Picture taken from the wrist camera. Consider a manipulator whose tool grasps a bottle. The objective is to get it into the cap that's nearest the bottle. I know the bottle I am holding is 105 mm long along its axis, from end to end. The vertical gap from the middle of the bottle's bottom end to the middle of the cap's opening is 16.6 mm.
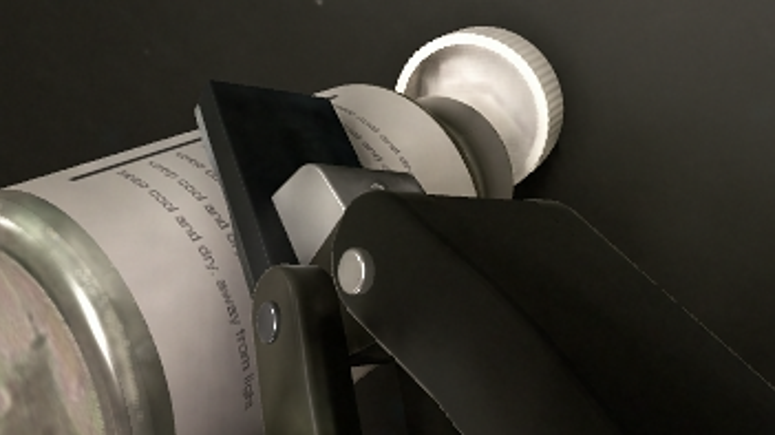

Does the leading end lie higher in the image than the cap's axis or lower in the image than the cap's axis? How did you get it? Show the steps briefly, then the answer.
Leading end at (444, 171), cap at (467, 115)
Gap along the axis ≈ 16.6 mm
Pushed straight in, it lands at (471, 152)
Its miss has a component of 36.7 px down in the image
Scale that way ≈ 4.03 px/mm
Offset = 36.7 / 4.03 = 9.1 mm
=> Lower
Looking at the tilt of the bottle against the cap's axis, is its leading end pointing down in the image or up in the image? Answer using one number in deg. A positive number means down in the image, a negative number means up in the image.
-1
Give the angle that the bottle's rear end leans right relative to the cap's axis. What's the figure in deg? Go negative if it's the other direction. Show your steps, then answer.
Leading end at (444, 171)
50 mm back along its center line: (294, 247)
If it were straight, that would be at (334, 250)
The difference has a component of 42.6 px left
At about 4.99 px/mm, that's 42.6 / 4.99 = 8.5 mm
Its rear end leans asin(8.5 / 50) = 10° that way, so its leading end points right
=> -10
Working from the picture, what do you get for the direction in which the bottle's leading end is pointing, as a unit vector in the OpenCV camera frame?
[0.56, -0.18, 0.81]
